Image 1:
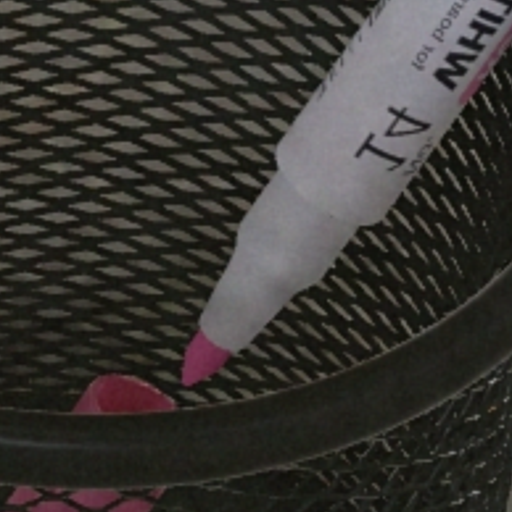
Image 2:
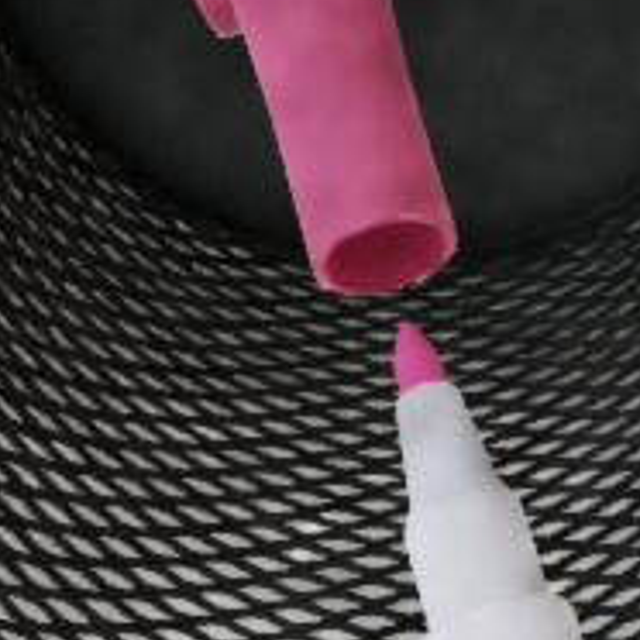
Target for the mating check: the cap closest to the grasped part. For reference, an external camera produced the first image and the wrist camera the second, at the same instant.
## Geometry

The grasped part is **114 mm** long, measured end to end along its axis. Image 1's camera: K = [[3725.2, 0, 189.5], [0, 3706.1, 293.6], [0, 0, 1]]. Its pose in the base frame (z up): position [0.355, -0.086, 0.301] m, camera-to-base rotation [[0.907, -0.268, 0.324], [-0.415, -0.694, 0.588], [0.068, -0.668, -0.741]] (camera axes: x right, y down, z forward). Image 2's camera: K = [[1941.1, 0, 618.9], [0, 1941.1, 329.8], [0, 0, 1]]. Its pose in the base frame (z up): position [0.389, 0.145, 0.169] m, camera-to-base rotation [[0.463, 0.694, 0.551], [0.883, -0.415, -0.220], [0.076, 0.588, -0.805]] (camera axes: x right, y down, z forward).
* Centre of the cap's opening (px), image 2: (386, 256)
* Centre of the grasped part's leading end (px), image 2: (405, 323)
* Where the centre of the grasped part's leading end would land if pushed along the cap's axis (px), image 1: (157, 421)

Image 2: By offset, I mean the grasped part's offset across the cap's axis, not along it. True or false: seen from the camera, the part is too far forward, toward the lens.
False
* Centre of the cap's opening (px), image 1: (142, 416)
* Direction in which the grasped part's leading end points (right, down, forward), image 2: [-0.30, -0.85, 0.43]

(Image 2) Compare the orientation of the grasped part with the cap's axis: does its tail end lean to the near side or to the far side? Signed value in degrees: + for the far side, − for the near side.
0
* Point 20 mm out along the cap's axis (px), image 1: (258, 253)
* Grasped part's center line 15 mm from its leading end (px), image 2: (459, 507)
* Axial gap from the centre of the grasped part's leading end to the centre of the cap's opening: 4.9 mm
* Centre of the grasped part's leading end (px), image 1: (185, 383)
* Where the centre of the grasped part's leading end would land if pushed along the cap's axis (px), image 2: (388, 266)
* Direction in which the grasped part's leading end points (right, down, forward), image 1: [-0.50, 0.72, 0.48]
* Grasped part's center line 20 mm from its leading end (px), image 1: (304, 218)
